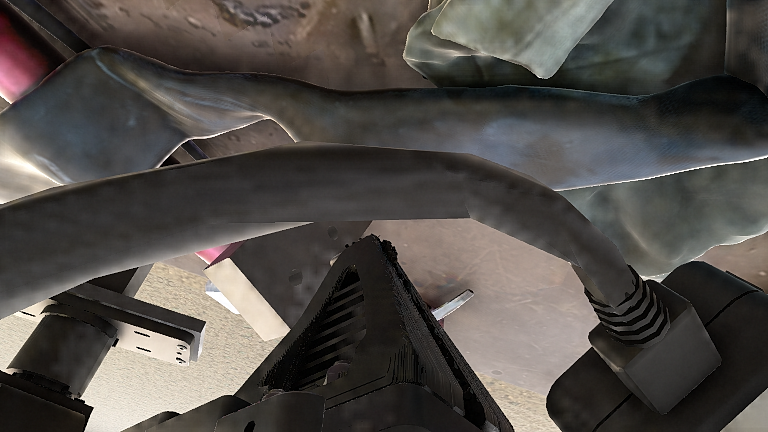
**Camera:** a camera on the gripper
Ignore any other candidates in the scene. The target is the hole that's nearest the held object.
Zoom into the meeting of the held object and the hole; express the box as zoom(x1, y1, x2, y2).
zoom(260, 230, 360, 330)
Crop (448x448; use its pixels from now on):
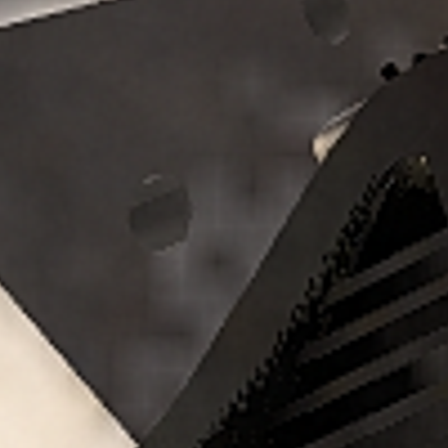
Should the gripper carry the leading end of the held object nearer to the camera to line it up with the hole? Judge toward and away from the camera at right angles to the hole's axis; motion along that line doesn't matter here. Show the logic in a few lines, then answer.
Leading end at (328, 147), hole at (162, 214)
Gap along the axis ≈ 20.4 mm
Pushed straight in, it lands at (178, 207)
Its miss has a component of 17.1 px further from the camera
Scale that way ≈ 8.27 px/mm
Offset = 17.1 / 8.27 = 2.1 mm
=> Yes
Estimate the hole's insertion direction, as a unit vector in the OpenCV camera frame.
[-0.74, 0.33, 0.58]
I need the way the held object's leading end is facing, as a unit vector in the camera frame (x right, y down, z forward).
[-0.73, 0.32, 0.60]
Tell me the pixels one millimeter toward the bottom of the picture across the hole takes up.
10.9
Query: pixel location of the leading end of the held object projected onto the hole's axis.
(313, 153)
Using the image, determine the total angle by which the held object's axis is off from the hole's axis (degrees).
2 degrees
